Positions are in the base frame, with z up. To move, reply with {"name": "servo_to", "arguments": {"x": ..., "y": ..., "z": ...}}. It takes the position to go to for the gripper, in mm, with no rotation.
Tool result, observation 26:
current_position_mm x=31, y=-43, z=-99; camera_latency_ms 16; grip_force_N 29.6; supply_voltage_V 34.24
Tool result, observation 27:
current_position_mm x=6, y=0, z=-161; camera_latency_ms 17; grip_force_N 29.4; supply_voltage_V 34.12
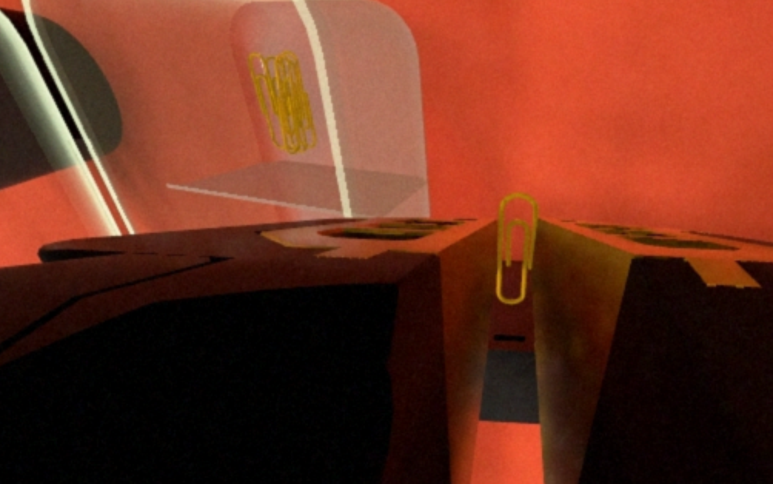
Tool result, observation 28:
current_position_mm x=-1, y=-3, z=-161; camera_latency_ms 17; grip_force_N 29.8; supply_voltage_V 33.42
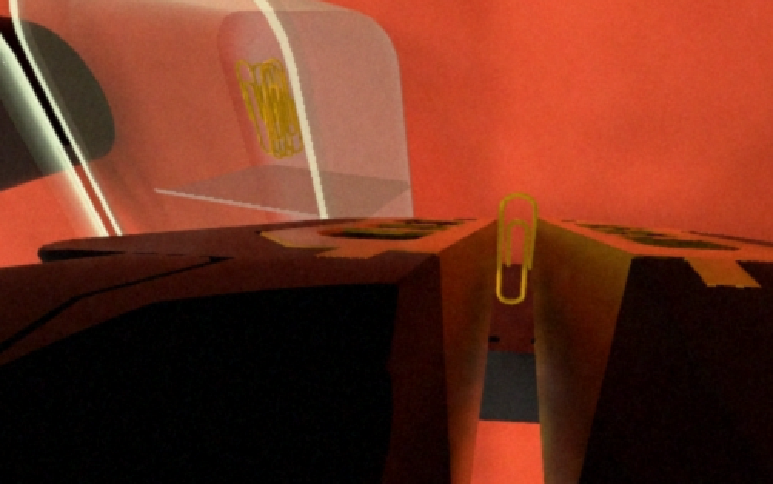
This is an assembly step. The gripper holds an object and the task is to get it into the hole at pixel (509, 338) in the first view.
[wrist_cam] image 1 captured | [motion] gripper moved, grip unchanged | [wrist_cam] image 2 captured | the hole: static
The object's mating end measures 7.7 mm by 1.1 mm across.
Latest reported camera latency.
17 ms
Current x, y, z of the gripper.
x=-1, y=-3, z=-161
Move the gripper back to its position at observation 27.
{"name": "servo_to", "arguments": {"x": 6, "y": 0, "z": -161}}
